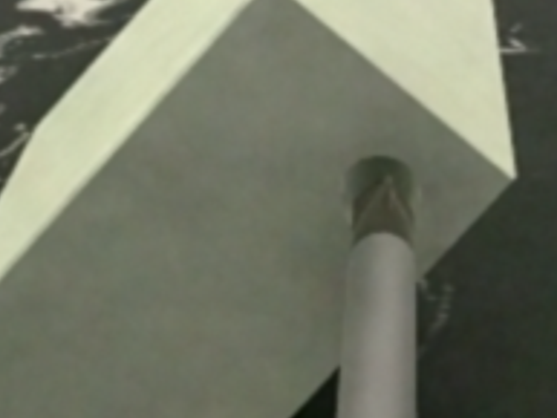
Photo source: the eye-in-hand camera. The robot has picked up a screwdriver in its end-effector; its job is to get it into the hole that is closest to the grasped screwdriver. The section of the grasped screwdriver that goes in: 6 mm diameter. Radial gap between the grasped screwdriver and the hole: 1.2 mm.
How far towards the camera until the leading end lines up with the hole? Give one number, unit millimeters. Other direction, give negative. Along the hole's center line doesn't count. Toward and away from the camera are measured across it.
-2
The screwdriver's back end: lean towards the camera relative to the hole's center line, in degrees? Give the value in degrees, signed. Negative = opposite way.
1
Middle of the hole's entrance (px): (379, 195)
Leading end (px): (384, 182)
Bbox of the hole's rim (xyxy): [337, 155, 420, 234]
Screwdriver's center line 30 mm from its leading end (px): (378, 352)
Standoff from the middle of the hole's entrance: 2 mm
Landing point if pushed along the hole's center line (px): (385, 173)
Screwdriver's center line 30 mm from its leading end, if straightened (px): (378, 356)
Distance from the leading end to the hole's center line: 2 mm
